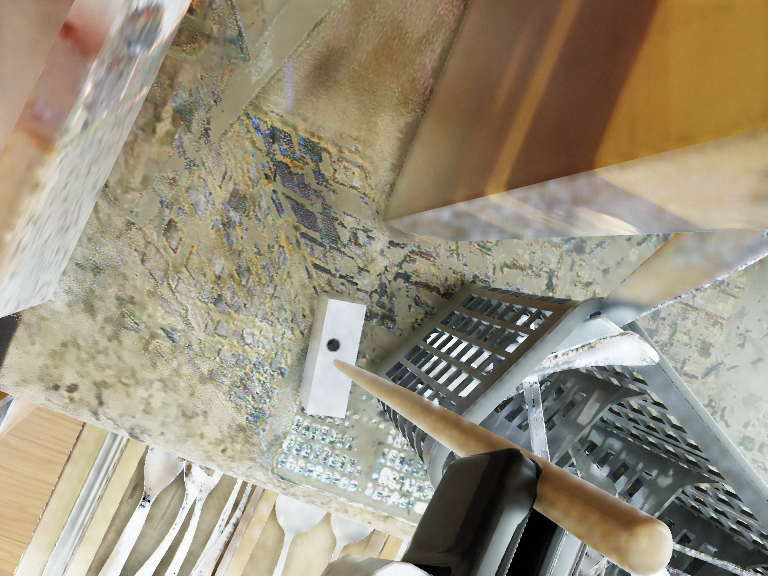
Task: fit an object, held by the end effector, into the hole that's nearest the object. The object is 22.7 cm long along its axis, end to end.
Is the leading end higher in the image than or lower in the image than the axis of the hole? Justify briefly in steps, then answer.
Leading end at [335, 362], hole at [333, 345]
Gap along the axis ≈ 28.2 mm
Pushed straight in, it lands at [327, 351]
Its miss has a component of 6.4 px toward the bottom of the picture
Scale that way ≈ 2.04 px/mm
Offset = 6.4 / 2.04 = 3.1 mm
So: Lower

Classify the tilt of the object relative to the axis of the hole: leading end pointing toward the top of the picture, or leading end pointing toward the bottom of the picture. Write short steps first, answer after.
Leading end at [335, 362]
50 mm back along its center line: [359, 376]
If it were straight, that would be at [354, 386]
The difference has a component of 9.8 px toward the top of the picture
At about 2.62 px/mm, that's 9.8 / 2.62 = 3.7 mm
Its back end leans asin(3.7 / 50) = 4° that way, so its leading end points toward the bottom of the picture
So: Down

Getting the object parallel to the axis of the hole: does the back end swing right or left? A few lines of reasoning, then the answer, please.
Leading end at [335, 362]
50 mm back along its center line: [359, 376]
If it were straight, that would be at [354, 386]
The difference has a component of 5.3 px right
At about 2.63 px/mm, that's 5.3 / 2.63 = 2.0 mm
Its back end leans asin(2.0 / 50) = 2° that way, so its leading end points left
So: Left
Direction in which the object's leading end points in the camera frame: [-0.24, 0.00, 0.97]
